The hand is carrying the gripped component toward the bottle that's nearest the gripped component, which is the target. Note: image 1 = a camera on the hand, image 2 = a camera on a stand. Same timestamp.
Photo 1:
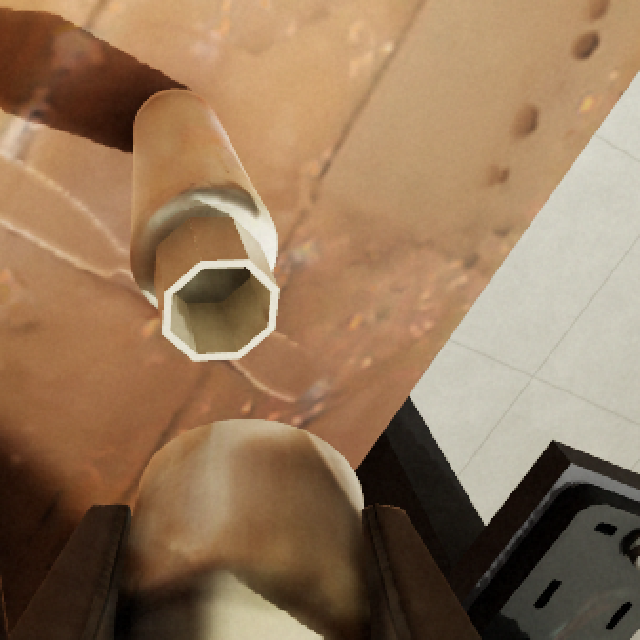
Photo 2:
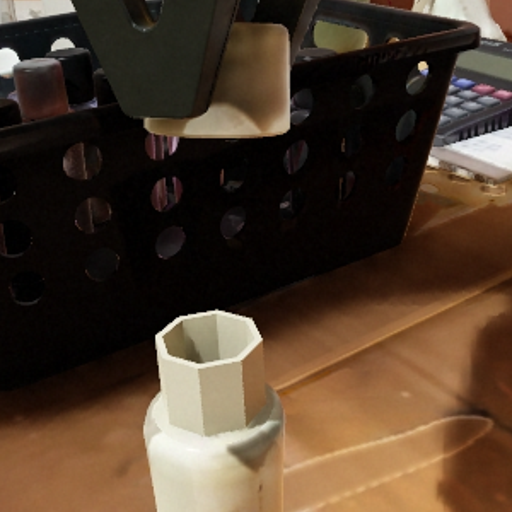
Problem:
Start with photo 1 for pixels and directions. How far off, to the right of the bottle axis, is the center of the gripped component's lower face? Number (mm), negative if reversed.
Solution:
-2.9

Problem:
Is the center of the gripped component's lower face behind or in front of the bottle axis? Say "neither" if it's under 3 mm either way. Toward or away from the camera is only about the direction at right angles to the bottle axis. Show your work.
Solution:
Photo 1: leading end at x=249, y=496, bottle at x=220, y=310
Photo 2: leading end at x=217, y=133, bottle at x=208, y=337
Let g be the gap along the axis, d the offset away from photo 1's camera, and s the offset to the right in photo 1
s ≈ -2.9 mm
In photo 1 it looks 22.3 mm out along the axis: 0.59 g + 0.81 d + 0.01 s = 22.3
In photo 2 it looks 37.8 mm out along the axis: 0.85 g + 0.17 d - 0.5 s = 37.8
Solving: g = 43.6 mm, d = -4.2 mm
Answer: In front
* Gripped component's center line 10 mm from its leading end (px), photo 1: x=245, y=573
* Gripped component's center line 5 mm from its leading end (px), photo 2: x=217, y=106
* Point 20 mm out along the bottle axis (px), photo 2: x=201, y=251
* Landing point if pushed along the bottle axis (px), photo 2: x=231, y=331
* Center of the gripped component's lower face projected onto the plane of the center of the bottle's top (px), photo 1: x=200, y=296

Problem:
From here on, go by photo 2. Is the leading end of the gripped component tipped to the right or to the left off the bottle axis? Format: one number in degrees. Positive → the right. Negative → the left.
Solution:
-4

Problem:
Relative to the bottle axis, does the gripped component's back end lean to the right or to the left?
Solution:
Right
